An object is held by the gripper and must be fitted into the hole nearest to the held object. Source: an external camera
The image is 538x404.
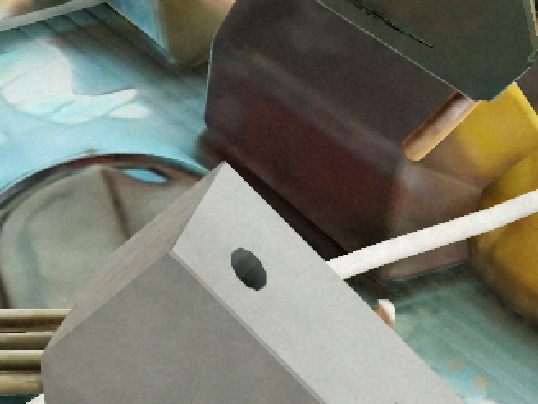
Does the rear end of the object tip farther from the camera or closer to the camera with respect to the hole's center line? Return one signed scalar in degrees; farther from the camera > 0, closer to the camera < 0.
-14
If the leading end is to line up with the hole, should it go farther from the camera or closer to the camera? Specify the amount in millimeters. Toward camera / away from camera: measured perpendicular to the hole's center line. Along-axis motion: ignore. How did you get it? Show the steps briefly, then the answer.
Leading end at (411, 151), hole at (248, 269)
Gap along the axis ≈ 28.3 mm
Pushed straight in, it lands at (274, 259)
Its miss has a component of 25.7 px farther from the camera
Scale that way ≈ 3.54 px/mm
Offset = 25.7 / 3.54 = 7.3 mm
So: 7.3 mm closer
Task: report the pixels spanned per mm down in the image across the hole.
7.0
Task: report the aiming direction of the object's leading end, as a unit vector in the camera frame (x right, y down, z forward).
[-0.56, 0.56, 0.62]
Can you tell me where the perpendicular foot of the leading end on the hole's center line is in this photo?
(388, 158)
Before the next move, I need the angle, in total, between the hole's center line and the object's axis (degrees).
15
